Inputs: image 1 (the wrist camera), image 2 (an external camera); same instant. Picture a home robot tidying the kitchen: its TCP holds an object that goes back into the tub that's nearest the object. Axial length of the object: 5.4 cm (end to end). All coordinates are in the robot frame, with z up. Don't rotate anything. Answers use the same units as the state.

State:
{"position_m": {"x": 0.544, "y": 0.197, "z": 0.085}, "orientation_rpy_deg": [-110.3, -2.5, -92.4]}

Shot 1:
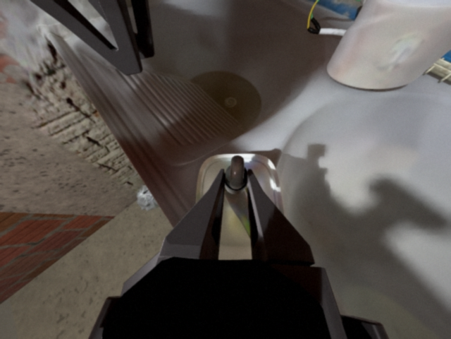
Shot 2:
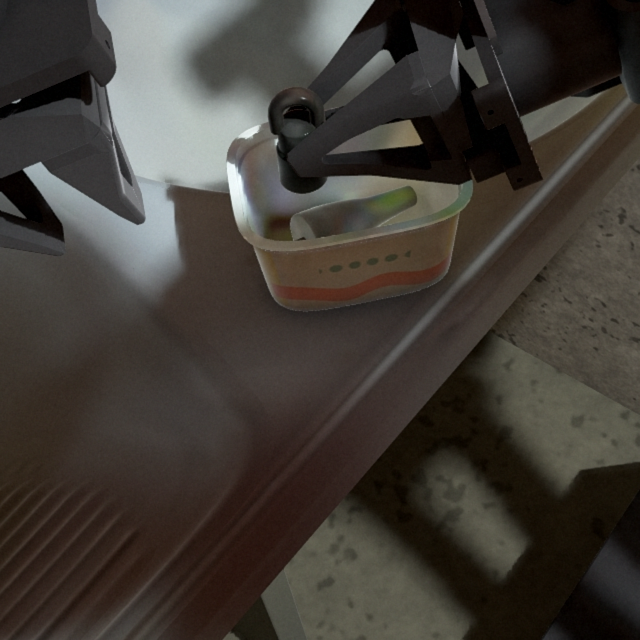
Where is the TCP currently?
{"x": 0.544, "y": 0.197, "z": 0.085}

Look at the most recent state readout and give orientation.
[-110.3, -2.5, -92.4]
